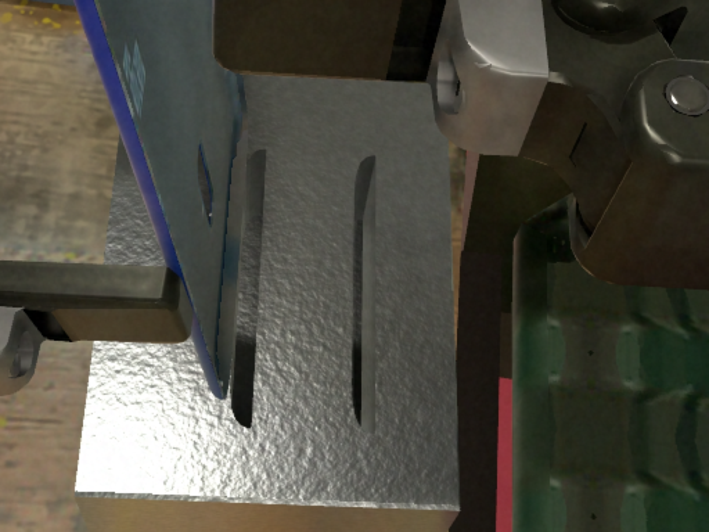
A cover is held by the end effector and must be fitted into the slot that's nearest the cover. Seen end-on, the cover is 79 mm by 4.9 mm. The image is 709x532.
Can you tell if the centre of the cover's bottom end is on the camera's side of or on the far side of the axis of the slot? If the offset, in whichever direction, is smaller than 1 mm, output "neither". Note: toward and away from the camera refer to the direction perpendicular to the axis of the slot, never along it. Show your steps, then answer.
Bottom at [230, 256], slot at [248, 279]
Gap along the axis ≈ 13.1 mm
Pushed straight in, it lands at [230, 280]
Its miss has a component of 1.0 px towards the camera
Scale that way ≈ 3.49 px/mm
Offset = 1.0 / 3.49 = 0.3 mm
So: neither
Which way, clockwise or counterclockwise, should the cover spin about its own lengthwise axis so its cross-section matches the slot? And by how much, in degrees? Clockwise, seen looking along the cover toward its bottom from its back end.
counterclockwise, 1°
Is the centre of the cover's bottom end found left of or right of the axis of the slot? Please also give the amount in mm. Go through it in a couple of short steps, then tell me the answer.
Bottom at [230, 256], slot at [248, 279]
Gap along the axis ≈ 13.1 mm
Pushed straight in, it lands at [230, 280]
Its miss has a component of 17.4 px left
Scale that way ≈ 3.92 px/mm
Offset = 17.4 / 3.92 = 4.4 mm
So: left, 4.4 mm
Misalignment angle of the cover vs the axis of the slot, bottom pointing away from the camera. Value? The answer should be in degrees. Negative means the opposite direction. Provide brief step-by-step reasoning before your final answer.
Bottom at [230, 256]
50 mm back along its center line: [206, 152]
If it were straight, that would be at [230, 145]
The difference has a component of 7.0 px towards the camera
At about 4.07 px/mm, that's 7.0 / 4.07 = 1.7 mm
Its back end leans asin(1.7 / 50) = 2° that way, so its bottom points away from the camera
So: 2
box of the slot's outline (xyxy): [230, 148, 265, 426]
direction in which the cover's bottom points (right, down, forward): [0.00, 0.42, 0.91]
